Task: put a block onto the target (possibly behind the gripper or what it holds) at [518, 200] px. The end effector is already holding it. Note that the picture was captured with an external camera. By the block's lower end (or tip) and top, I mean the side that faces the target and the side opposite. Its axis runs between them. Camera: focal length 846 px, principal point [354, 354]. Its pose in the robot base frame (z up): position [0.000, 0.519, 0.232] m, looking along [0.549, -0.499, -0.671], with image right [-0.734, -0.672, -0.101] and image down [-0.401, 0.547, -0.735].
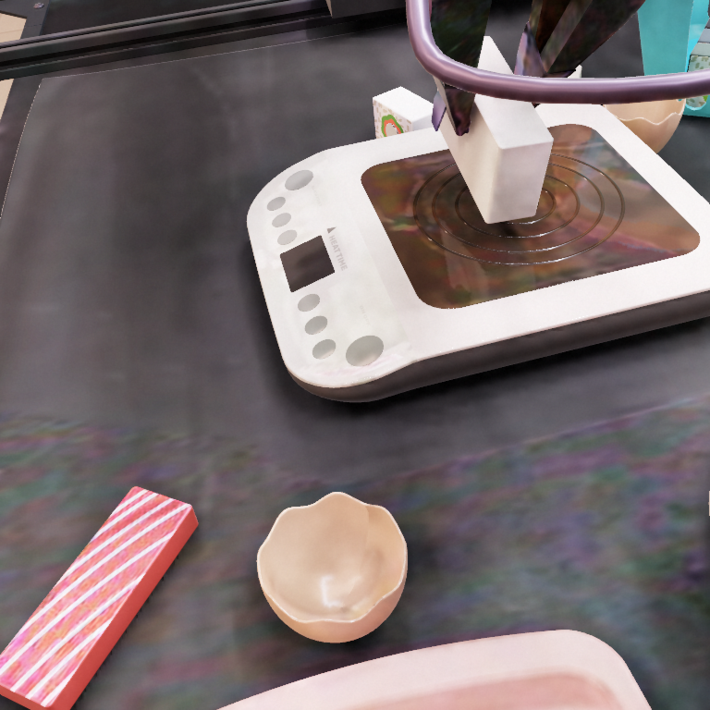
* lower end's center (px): [482, 164]
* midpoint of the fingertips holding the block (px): [489, 122]
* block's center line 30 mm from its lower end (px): [492, 102]
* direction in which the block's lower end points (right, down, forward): [-0.01, 0.61, 0.79]
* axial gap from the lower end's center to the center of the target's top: 17.7 mm
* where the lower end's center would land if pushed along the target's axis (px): [482, 201]
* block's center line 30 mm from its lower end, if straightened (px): [482, 95]
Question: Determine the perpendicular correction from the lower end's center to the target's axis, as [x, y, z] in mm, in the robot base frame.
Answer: [-12.5, -9.0, 0.0]
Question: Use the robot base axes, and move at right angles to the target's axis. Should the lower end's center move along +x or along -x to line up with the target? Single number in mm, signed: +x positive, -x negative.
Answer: -12.5
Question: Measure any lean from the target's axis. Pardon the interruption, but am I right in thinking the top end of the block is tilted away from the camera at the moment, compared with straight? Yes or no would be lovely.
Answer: No
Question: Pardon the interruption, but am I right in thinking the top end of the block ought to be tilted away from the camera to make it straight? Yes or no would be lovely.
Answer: Yes
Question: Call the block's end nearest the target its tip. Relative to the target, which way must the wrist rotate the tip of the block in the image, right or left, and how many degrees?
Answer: Right, 8 degrees
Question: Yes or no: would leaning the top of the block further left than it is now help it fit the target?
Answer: yes
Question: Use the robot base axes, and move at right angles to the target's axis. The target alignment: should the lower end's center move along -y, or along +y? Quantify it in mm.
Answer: -y, 9.0 mm
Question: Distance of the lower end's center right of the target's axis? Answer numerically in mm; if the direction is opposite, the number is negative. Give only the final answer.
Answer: -15.4
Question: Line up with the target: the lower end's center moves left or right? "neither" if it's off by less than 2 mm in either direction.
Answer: right
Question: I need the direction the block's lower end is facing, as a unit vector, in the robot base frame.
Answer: [0.20, -0.05, -0.98]
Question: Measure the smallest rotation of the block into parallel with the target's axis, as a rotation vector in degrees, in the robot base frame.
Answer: [3, 12, 0]
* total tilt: 12 deg
